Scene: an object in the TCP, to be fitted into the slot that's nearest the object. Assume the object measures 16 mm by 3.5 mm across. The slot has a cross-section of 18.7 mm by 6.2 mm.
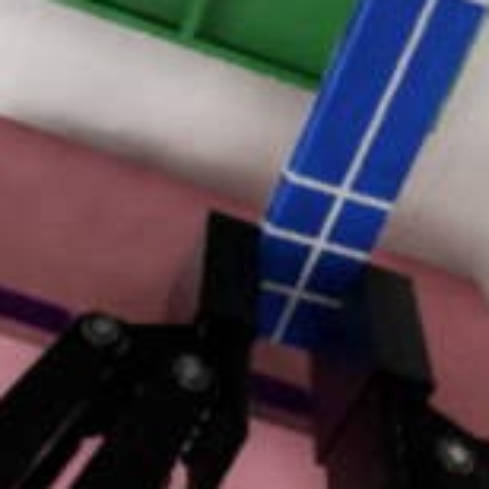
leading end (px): [269, 338]
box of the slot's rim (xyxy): [195, 357, 312, 414]
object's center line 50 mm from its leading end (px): [417, 17]
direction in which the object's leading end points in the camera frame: [-0.35, 0.90, 0.25]
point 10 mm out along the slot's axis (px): [278, 331]
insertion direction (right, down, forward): [-0.34, 0.90, 0.27]
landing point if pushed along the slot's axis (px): [242, 399]
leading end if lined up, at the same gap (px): [281, 326]

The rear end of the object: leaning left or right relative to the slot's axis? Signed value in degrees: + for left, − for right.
-0.3

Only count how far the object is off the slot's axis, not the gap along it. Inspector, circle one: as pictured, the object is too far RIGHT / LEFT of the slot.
Left

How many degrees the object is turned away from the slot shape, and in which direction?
8.3° counterclockwise

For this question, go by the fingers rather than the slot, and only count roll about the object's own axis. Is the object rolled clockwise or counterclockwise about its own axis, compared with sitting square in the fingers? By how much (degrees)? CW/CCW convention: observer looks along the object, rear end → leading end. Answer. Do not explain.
counterclockwise, 7.7°

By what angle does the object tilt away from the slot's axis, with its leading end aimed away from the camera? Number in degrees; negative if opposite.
-0.9

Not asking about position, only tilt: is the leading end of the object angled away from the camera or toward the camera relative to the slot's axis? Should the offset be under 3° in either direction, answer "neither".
neither

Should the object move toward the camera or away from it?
away

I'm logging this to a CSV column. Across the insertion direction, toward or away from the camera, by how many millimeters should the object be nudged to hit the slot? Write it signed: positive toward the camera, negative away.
-4.4
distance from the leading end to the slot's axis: 4.5 mm
